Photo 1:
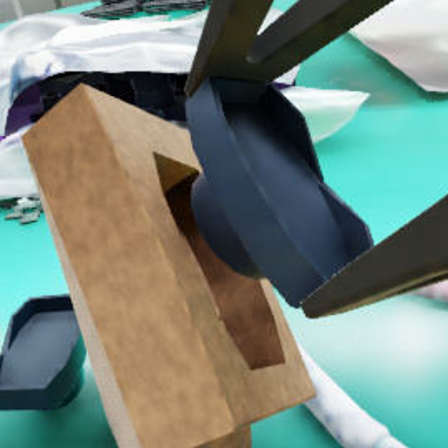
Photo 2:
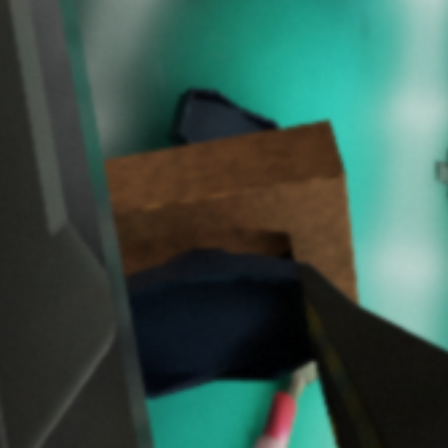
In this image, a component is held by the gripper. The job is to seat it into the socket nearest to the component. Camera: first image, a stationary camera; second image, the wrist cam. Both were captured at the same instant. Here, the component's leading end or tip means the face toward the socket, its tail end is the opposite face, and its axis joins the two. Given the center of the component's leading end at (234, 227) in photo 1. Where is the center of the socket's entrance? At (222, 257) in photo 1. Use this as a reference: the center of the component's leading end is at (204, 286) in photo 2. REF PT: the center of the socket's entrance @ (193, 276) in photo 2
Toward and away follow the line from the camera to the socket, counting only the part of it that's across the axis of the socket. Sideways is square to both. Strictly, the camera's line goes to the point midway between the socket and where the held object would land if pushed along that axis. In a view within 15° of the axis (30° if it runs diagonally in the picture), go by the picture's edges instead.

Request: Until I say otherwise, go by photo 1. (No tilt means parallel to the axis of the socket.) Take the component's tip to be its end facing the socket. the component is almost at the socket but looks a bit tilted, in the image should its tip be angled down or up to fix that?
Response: its tip should be angled up.
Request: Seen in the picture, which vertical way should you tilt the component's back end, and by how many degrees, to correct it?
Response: Down, 8°
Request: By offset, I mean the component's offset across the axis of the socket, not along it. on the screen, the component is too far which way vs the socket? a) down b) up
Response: b
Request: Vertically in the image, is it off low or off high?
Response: High
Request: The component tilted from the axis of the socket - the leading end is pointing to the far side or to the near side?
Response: far side
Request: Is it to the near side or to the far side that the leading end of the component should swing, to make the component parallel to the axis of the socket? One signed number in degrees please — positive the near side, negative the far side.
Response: +22
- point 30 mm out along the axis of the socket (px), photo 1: (330, 195)
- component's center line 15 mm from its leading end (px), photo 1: (273, 191)
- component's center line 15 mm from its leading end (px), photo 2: (202, 317)
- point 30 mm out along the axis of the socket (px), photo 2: (194, 377)
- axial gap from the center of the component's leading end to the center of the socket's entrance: 7.0 mm
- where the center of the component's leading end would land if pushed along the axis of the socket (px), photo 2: (203, 265)
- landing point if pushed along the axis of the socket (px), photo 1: (209, 242)
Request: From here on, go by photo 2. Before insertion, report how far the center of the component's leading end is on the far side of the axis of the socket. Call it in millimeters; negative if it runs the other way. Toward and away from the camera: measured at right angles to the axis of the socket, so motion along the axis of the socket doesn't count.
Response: -4.3
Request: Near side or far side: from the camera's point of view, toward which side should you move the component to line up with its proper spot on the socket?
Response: Far side
